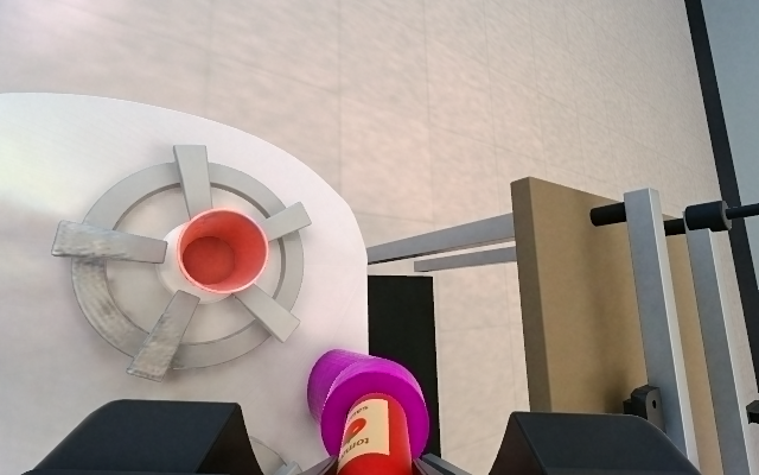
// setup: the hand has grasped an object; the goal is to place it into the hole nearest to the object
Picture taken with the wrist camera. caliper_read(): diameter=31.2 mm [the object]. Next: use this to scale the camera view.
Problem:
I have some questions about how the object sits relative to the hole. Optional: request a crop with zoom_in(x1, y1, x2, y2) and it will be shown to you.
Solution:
zoom_in(290, 285, 480, 475)
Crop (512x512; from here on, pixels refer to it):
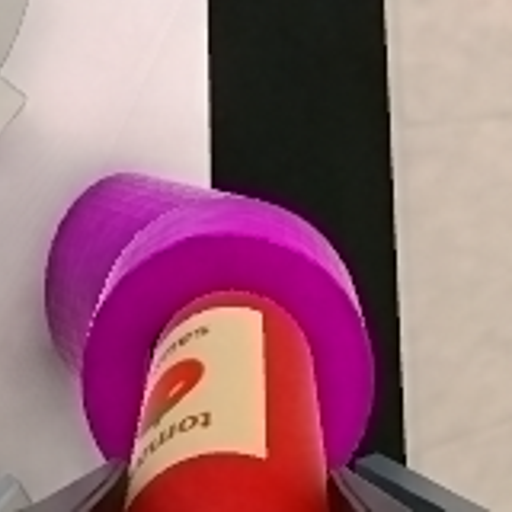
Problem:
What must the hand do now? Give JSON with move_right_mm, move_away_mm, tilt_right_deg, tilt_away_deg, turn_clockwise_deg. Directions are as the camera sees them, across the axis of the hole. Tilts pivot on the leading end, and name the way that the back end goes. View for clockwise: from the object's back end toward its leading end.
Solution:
{"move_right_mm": -1.0, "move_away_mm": 12.5, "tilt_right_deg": 1, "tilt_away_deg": 0, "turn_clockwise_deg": 0}
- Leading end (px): (232, 367)
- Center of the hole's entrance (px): (227, 379)
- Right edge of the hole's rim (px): (312, 381)
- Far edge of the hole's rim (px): (226, 465)
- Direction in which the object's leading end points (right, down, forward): [0.01, 0.01, 1.00]
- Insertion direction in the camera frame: [0.00, 0.01, 1.00]
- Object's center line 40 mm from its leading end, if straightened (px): (231, 499)
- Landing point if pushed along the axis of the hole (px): (233, 321)
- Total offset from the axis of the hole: 12.5 mm
